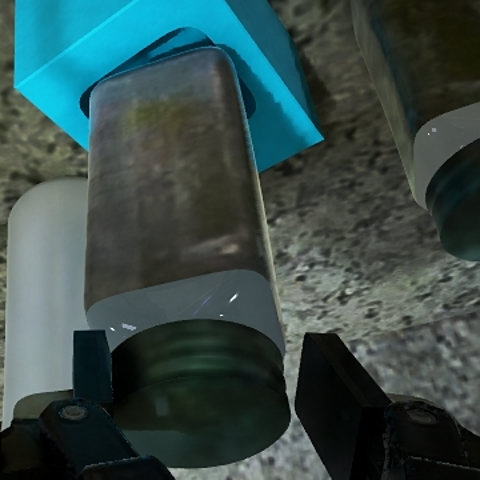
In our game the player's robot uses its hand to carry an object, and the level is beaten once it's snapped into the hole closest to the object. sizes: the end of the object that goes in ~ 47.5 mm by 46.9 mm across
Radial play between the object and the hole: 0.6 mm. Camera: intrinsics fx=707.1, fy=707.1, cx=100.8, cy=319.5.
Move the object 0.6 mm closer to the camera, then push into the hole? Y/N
No. That move goes the wrong way. Tilt the object's tail end 6° farther from the camera, pivoting on its leading end. Roll it 19° counterclockwise, as seen from its tail end. Move the object 0.6 mm farther from the camera. Then slide it straight in.
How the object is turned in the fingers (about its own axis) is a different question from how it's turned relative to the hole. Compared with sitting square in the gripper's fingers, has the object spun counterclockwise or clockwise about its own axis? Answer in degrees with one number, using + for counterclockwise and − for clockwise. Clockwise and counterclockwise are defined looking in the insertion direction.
22
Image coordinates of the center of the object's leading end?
x=171, y=116
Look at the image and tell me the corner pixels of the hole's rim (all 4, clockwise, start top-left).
x=67, y=100, x=192, y=15, x=266, y=111, x=150, y=176
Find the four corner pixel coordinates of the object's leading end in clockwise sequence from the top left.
x=83, y=81, x=225, y=35, x=252, y=149, x=127, y=183
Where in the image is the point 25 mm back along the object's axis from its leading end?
x=177, y=166
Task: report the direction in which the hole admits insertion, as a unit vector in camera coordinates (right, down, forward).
[-0.05, -0.85, 0.52]
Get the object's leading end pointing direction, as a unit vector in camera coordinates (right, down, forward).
[-0.01, -0.79, 0.61]
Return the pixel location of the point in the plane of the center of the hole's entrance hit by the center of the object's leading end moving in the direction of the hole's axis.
x=169, y=104
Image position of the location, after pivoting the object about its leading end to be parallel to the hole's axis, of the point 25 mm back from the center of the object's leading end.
x=180, y=172
